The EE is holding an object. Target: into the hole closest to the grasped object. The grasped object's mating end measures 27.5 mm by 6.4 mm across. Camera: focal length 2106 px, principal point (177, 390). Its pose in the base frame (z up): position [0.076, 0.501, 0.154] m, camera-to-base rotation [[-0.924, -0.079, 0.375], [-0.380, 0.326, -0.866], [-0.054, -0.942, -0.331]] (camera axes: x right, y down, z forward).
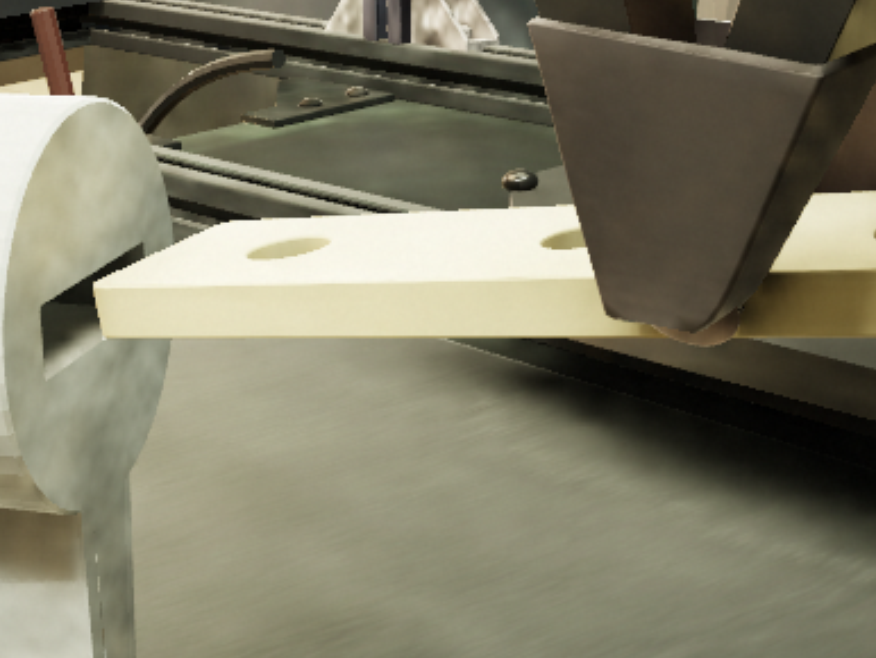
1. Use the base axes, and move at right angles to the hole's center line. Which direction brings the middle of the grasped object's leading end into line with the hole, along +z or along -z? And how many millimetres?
-z, 3.9 mm
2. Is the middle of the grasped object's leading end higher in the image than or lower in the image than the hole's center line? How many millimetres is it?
Higher, 4.0 mm
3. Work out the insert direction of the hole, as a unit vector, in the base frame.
[1.00, 0.00, 0.00]
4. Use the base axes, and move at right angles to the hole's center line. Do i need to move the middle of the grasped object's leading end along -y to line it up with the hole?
No
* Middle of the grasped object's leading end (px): (158, 278)
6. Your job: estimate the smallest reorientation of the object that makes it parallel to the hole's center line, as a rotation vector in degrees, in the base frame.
[0, -8, 13]
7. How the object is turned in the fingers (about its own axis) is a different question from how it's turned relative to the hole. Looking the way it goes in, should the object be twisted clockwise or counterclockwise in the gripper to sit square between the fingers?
It should be twisted clockwise in the gripper.
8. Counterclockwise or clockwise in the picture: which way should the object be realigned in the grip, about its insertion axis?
clockwise
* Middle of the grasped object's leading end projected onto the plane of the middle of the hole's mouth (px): (97, 274)
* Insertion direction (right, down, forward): [-0.92, -0.08, 0.38]
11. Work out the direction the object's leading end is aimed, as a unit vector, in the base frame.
[0.96, -0.23, -0.15]
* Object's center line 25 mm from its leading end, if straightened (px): (358, 291)
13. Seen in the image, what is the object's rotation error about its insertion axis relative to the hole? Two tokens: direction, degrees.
anticlockwise 2.0
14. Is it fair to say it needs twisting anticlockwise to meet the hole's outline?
No
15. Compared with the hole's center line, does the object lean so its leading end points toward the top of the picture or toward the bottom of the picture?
Down
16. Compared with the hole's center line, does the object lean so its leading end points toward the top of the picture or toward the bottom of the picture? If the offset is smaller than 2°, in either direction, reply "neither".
Down
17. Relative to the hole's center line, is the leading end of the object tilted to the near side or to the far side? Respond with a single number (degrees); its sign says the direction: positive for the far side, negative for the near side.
+15.4
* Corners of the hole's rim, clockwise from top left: (39, 306), (143, 240), (147, 309), (45, 381)
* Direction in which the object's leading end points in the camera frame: [-0.79, -0.01, 0.61]
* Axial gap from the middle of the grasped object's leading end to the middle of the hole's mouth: 8.0 mm
